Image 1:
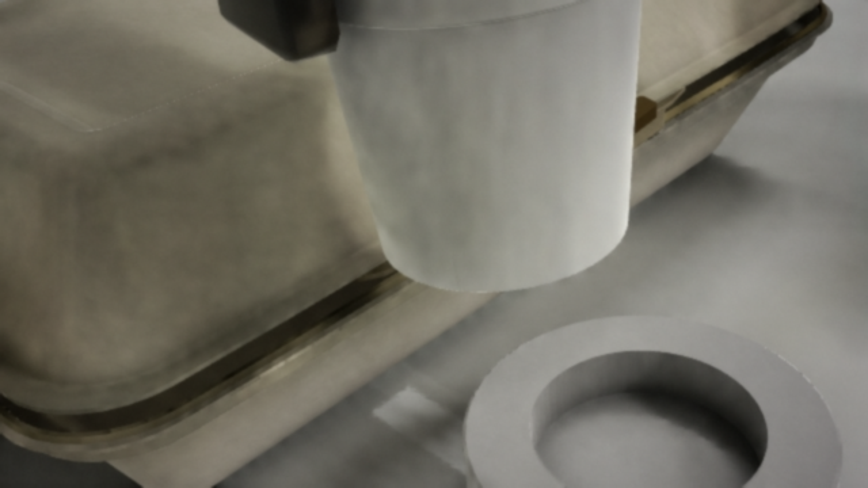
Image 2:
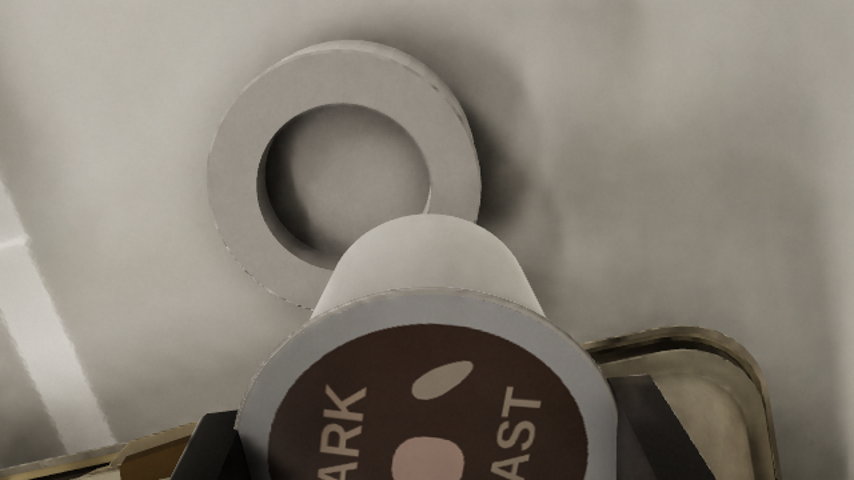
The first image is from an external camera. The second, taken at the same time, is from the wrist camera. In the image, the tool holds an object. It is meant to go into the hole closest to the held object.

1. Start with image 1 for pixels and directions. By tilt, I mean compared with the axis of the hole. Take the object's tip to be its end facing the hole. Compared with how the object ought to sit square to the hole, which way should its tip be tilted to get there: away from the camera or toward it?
Away from the camera
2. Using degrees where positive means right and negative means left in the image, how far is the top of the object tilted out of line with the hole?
-3°
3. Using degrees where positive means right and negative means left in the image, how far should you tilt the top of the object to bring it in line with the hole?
3°
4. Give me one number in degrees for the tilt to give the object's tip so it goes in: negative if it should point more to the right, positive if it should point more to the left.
+3°
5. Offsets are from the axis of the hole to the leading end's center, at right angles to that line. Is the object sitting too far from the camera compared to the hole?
No
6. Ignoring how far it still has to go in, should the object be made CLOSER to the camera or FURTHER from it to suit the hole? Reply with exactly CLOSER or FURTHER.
FURTHER
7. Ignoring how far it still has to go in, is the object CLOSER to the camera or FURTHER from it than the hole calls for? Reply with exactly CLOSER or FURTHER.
CLOSER
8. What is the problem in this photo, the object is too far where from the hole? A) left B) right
A
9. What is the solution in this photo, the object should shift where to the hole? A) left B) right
B
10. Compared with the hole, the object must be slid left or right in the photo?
Right
